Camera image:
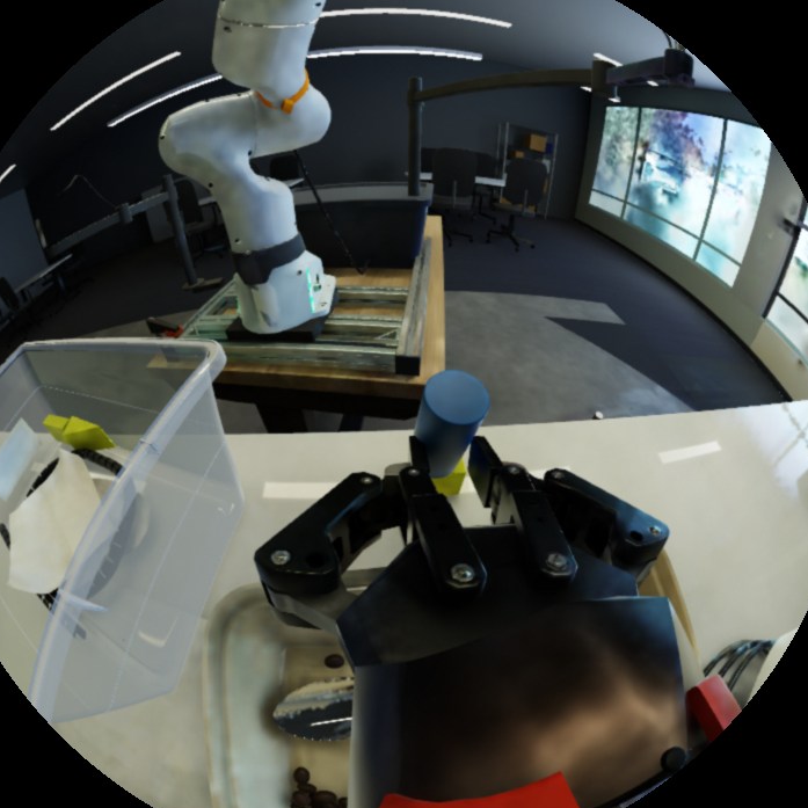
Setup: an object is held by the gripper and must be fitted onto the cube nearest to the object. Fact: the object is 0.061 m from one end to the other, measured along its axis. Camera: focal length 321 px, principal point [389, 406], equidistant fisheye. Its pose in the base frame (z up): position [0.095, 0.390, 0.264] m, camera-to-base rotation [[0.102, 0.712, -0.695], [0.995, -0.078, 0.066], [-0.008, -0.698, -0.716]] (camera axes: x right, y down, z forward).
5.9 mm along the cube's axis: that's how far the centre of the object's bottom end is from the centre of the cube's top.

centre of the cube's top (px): [440, 456]
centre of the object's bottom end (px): [434, 455]
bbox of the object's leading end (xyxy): [409, 433, 458, 478]
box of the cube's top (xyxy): [414, 436, 467, 478]
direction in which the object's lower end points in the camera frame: [-0.06, 0.55, 0.83]
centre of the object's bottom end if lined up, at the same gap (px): [441, 450]
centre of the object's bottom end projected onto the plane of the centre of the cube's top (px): [433, 460]
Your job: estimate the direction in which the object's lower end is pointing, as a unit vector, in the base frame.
[-0.19, -0.05, -0.98]
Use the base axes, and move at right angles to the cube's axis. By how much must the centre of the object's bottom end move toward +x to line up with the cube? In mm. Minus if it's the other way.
-2.9
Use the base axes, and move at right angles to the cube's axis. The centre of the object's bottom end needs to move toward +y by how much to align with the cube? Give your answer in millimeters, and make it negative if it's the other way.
4.9
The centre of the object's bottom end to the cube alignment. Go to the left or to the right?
right
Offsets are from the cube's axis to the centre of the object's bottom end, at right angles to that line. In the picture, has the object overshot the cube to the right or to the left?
It has overshot to the left.
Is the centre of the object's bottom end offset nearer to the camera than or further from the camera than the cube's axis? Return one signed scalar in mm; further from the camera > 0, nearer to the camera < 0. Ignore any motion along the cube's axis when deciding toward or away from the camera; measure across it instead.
-4.3
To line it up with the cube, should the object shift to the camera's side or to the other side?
the other side
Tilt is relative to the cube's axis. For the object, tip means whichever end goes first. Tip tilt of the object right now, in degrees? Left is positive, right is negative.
+7°
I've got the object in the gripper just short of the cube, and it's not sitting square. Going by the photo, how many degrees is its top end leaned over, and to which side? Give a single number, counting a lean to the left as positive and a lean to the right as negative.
-7°
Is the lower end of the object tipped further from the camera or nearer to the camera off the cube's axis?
further
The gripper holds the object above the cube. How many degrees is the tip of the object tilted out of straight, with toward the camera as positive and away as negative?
-9°
